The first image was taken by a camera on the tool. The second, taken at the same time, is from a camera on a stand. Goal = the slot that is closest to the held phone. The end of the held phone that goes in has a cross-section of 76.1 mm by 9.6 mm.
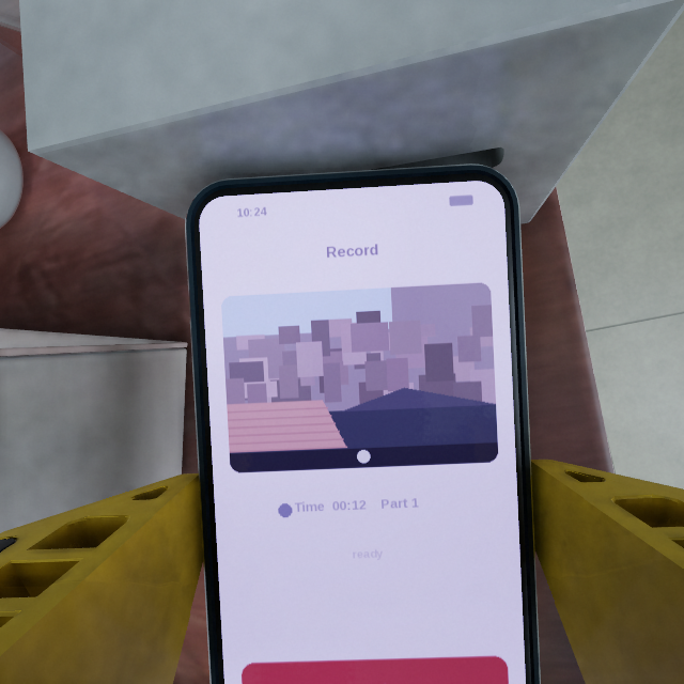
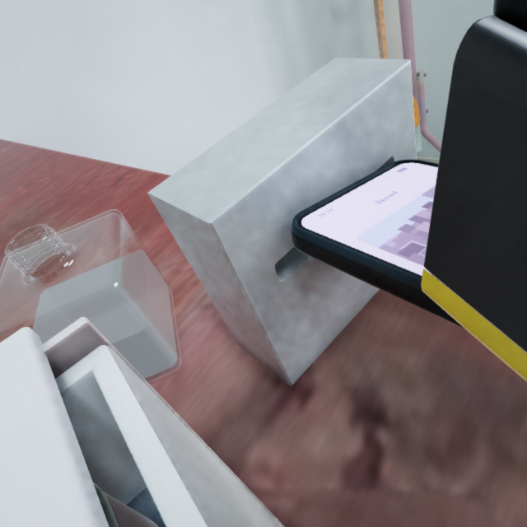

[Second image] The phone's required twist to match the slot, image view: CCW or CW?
CCW
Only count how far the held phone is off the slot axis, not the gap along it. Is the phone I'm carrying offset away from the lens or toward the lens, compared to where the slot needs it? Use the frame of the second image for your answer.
It's offset toward the lens.
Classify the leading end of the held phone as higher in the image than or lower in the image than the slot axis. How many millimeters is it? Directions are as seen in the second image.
8.5 mm higher
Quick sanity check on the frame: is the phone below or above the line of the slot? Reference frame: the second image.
Above
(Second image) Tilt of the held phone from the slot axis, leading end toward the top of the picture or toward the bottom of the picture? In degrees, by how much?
0.4 degrees up
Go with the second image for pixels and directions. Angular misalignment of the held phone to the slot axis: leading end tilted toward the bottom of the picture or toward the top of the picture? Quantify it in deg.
0.4 degrees up
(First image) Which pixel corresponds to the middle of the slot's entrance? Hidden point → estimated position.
(341, 183)
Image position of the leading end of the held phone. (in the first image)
(348, 175)
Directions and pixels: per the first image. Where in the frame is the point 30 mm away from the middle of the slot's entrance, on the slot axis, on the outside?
(347, 300)
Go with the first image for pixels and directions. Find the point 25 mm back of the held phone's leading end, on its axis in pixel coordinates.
(353, 283)
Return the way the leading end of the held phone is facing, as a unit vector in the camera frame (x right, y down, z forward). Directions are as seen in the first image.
[-0.05, -1.00, -0.01]
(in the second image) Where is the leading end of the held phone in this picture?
(347, 195)
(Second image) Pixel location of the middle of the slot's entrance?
(340, 215)
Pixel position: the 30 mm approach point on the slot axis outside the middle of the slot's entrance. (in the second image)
(405, 238)
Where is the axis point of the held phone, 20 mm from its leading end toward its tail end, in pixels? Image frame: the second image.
(390, 208)
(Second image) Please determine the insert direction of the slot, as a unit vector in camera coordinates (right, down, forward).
[-0.66, -0.35, 0.67]
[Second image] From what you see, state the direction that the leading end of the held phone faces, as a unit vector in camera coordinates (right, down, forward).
[-0.66, -0.36, 0.67]
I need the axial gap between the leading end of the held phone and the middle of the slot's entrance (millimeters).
1.9
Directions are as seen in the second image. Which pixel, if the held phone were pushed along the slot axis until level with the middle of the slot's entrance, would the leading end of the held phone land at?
(343, 194)
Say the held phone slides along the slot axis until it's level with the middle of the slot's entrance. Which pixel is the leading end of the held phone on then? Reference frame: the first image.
(348, 167)
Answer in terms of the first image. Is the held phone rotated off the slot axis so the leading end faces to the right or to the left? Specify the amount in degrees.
0.2 degrees right
